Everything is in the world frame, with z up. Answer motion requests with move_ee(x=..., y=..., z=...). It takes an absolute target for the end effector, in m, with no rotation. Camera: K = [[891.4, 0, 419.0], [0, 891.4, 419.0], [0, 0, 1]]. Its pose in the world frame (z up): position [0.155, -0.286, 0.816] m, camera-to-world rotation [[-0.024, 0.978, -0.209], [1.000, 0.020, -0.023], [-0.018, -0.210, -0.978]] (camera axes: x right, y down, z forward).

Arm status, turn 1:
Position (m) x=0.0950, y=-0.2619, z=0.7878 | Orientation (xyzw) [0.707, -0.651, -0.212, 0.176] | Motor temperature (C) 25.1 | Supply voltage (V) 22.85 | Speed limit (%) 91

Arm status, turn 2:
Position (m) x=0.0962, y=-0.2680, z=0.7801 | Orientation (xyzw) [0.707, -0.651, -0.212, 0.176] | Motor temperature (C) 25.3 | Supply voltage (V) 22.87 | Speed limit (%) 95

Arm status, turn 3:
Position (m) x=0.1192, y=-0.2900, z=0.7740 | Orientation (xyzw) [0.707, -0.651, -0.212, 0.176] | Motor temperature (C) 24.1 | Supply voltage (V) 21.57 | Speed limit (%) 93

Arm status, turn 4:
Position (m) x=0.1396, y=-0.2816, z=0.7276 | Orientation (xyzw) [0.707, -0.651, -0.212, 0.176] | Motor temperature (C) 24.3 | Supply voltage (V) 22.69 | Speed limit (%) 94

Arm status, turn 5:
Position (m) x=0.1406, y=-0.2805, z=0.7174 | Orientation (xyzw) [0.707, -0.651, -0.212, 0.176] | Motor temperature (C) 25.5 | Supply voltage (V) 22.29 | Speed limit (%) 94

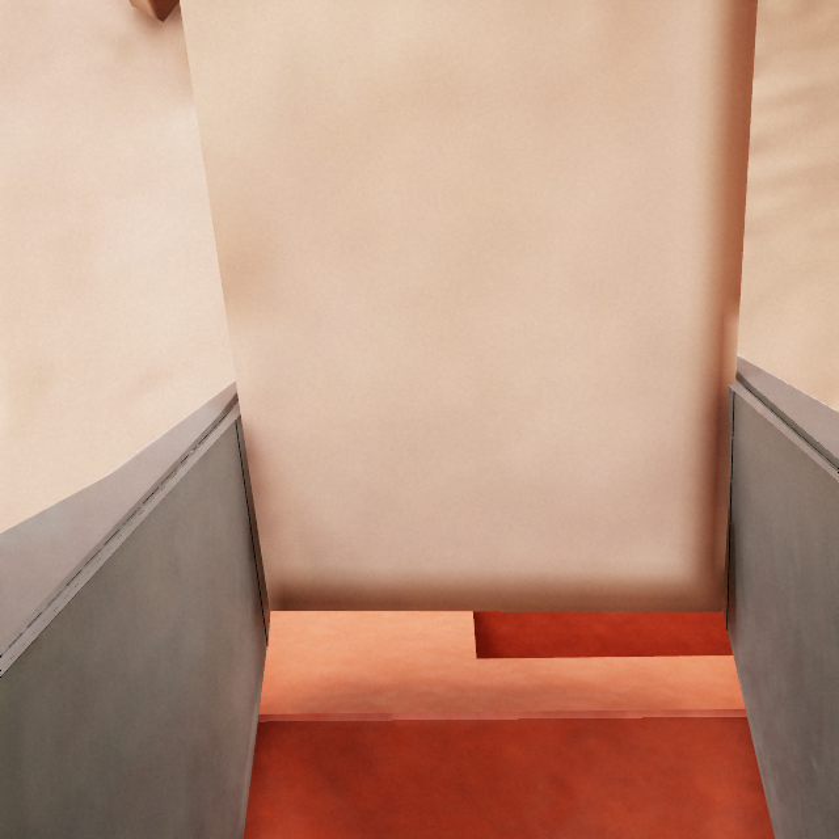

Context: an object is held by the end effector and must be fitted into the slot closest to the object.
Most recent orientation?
[0.707, -0.651, -0.212, 0.176]
